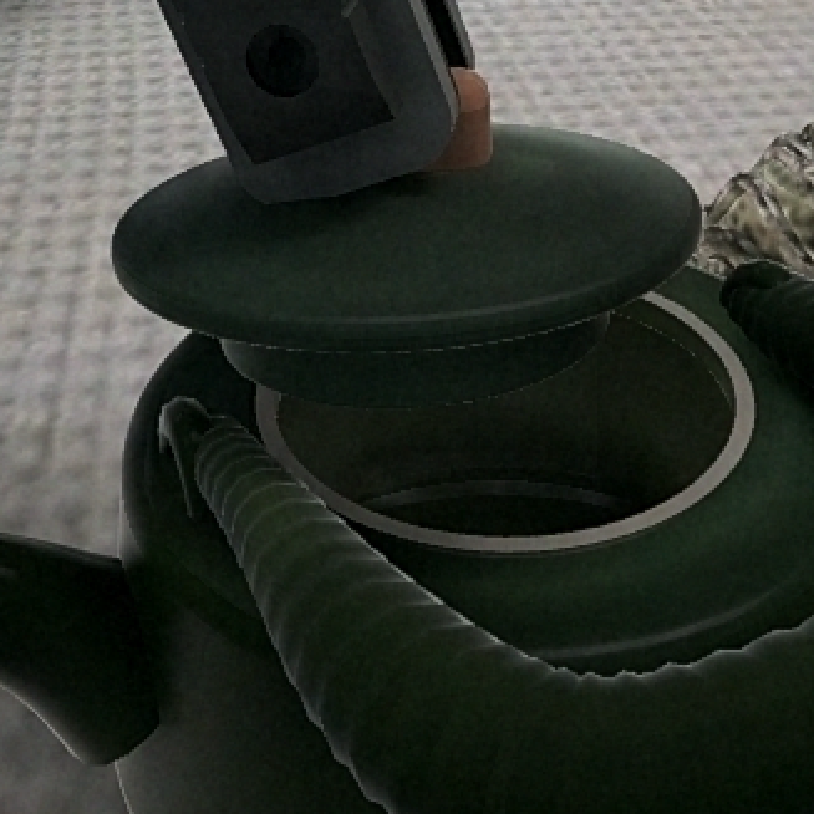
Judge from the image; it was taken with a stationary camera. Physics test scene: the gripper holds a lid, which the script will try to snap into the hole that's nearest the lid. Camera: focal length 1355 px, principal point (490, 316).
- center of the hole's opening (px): (504, 383)
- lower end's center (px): (416, 319)
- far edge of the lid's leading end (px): (421, 249)
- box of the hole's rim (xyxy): [275, 270, 736, 532]
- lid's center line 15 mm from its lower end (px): (407, 188)
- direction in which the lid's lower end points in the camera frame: [0.04, 0.91, 0.41]
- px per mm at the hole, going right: 8.7
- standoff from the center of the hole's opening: 10 mm
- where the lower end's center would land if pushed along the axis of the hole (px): (418, 395)

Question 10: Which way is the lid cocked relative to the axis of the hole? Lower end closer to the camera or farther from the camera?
closer

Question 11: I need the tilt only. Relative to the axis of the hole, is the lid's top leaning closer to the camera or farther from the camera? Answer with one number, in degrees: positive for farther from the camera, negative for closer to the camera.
8

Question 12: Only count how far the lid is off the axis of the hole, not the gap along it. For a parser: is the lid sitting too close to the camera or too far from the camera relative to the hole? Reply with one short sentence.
It is too close to the camera.

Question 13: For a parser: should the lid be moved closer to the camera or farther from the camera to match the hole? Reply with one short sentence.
It should be moved farther from the camera.

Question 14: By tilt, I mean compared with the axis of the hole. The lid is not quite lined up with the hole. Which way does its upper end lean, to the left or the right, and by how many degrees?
To the left, 3°

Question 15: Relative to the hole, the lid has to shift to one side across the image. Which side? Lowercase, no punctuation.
right

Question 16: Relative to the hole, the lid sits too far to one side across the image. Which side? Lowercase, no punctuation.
left
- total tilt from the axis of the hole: 8°
